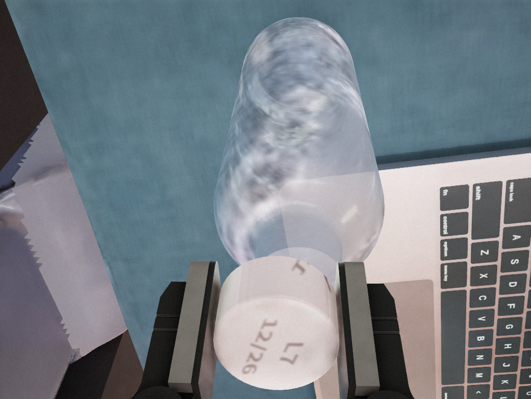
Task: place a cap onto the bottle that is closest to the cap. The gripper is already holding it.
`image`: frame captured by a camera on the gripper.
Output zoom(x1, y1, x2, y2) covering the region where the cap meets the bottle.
zoom(180, 189, 390, 399)
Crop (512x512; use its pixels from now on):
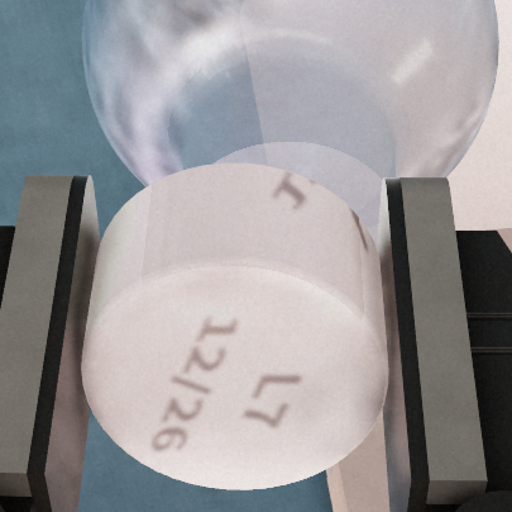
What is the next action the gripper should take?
Swing the cap's back end 4 degrees to the far side, pivoting on its leading end. Shift the cap 5.6 mm right. Then push it straight on.
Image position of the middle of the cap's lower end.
[238, 278]
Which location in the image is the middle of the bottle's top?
[288, 228]
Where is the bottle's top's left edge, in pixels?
[176, 224]
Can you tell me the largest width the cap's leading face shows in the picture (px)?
285 px
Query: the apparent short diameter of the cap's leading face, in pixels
221 px
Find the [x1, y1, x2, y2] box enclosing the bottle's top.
[179, 142, 399, 307]
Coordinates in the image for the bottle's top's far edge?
[285, 309]
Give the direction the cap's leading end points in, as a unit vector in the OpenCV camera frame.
[0.05, -0.50, 0.86]
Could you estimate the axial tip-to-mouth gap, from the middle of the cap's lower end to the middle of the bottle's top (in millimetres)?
8.1 mm
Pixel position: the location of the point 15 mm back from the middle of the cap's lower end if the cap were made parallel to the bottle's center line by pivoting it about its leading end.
[232, 380]
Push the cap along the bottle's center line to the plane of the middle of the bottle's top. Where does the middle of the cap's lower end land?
[240, 229]
